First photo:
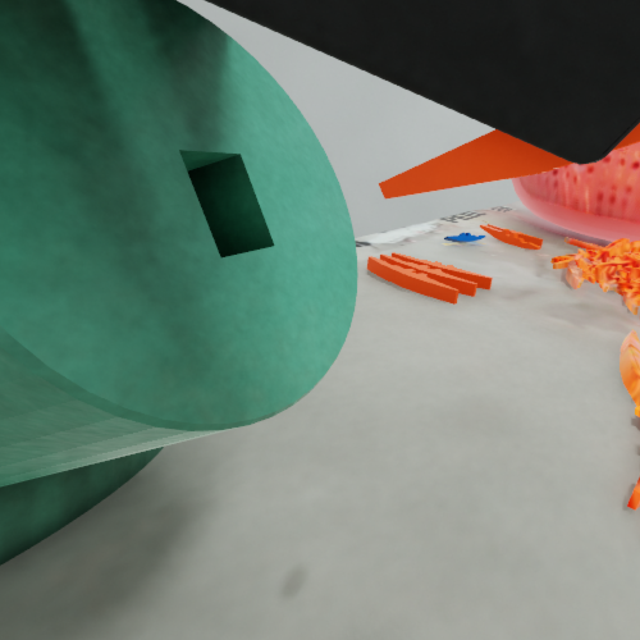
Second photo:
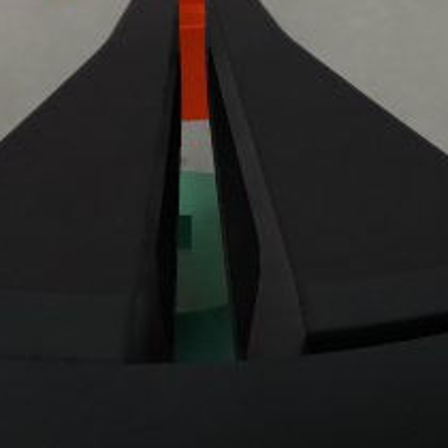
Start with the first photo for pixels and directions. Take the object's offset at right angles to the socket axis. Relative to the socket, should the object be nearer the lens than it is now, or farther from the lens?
Farther

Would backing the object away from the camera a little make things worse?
No

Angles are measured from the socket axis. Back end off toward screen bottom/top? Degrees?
Toward screen top, 6°

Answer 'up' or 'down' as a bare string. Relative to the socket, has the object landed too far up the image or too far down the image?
down
